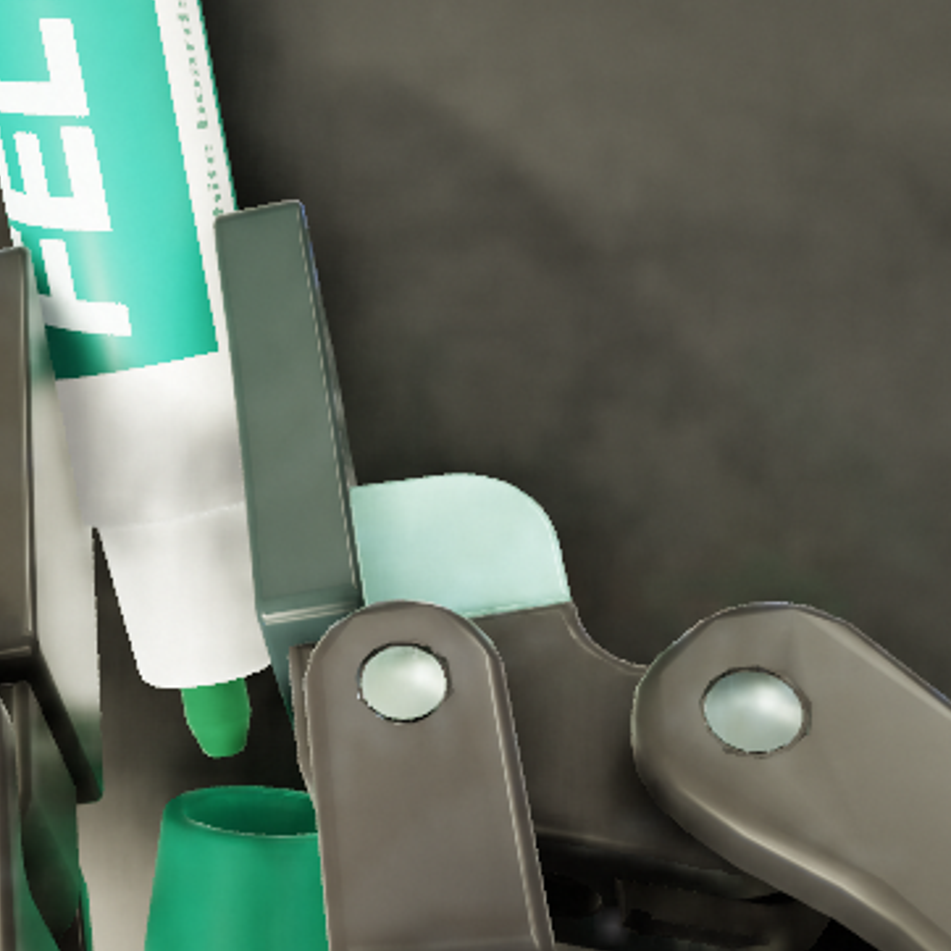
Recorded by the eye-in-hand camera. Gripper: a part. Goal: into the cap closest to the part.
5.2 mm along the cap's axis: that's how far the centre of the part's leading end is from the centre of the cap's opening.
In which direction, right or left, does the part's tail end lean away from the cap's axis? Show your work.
Leading end at (225, 752)
50 mm back along its center line: (107, 140)
If it were straight, that would be at (259, 129)
The difference has a component of 148.9 px left
At about 12.75 px/mm, that's 148.9 / 12.75 = 11.7 mm
Its tail end leans asin(11.7 / 50) = 14° that way, so its leading end points right
Final answer: Left
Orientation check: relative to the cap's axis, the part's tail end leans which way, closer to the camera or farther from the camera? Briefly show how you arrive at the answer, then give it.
If it were straight, the part would be seen about 76° from end-on
It's seen about 73° from end-on
Its tail end leans 76 - 73 = 3° closer to the camera, so its leading end points farther from the camera
Final answer: Closer
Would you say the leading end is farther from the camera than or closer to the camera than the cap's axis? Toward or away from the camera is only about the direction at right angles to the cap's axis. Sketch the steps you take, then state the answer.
Leading end at (225, 752), cap at (262, 811)
Gap along the axis ≈ 5.2 mm
Pushed straight in, it lands at (222, 815)
Its miss has a component of 7.1 px closer to the camera
Scale that way ≈ 3.4 px/mm
Offset = 7.1 / 3.4 = 2.1 mm
Final answer: Closer
